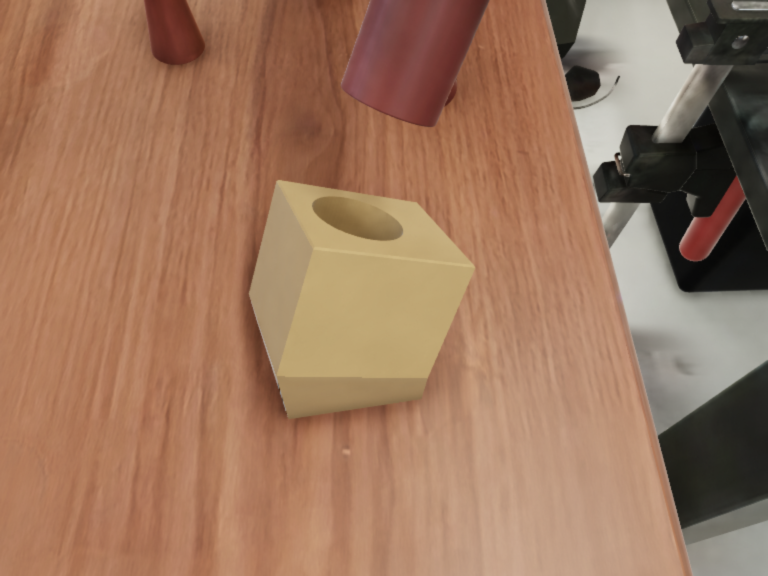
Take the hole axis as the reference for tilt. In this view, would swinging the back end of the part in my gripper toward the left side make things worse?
No

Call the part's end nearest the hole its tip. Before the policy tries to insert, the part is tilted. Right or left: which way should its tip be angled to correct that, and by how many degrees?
Right, 4 degrees

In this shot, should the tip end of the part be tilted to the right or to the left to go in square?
It should be tilted to the right.

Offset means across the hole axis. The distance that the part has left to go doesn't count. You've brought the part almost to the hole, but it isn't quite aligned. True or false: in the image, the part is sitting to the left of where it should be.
True

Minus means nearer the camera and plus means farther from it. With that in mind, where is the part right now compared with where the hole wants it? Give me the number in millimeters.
-4 mm
